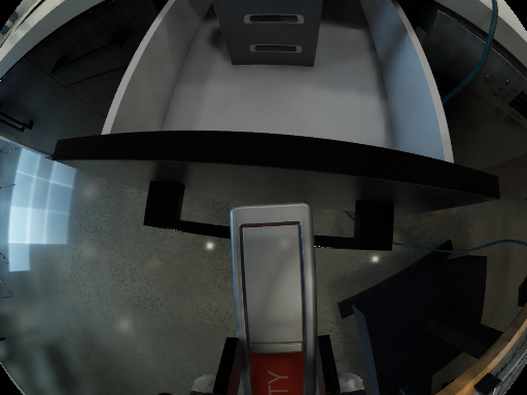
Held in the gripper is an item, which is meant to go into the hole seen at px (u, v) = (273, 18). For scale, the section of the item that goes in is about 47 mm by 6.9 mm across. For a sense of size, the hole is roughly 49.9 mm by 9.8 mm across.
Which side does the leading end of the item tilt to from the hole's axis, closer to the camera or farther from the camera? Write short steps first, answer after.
Leading end at (269, 202)
50 mm back along its center line: (274, 290)
If it were straight, that would be at (261, 289)
The difference has a component of 1.3 px closer to the camera
At about 0.5 px/mm, that's 1.3 / 0.5 = 2.6 mm
Its back end leans asin(2.6 / 50) = 3° that way, so its leading end points farther from the camera
Final answer: farther

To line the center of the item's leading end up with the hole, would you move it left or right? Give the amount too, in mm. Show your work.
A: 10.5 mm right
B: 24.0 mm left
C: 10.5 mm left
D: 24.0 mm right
Leading end at (269, 202), hole at (273, 18)
Gap along the axis ≈ 188.3 mm
Pushed straight in, it lands at (285, 7)
Its miss has a component of 10.7 px right
Scale that way ≈ 1.02 px/mm
Offset = 10.7 / 1.02 = 10.5 mm
Final answer: C

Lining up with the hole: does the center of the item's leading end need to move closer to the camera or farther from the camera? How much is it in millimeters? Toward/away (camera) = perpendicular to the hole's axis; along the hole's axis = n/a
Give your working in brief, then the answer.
Leading end at (269, 202), hole at (273, 18)
Gap along the axis ≈ 188.3 mm
Pushed straight in, it lands at (285, 7)
Its miss has a component of 12.5 px closer to the camera
Scale that way ≈ 0.75 px/mm
Offset = 12.5 / 0.75 = 16.7 mm
Final answer: farther, 16.7 mm

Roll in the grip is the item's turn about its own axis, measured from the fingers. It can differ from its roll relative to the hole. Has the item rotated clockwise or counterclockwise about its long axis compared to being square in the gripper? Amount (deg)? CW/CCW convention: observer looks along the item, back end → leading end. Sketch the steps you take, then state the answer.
Across its leading end, its midline runs from (232, 205) to (307, 199)
Square in the fingers, that would run from (232, 205) to (307, 199)
So it's rolled about 0°
Final answer: 0 degrees
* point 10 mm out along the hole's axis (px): (273, 23)
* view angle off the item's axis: 80 degrees
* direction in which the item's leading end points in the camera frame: [-0.05, -0.98, 0.19]
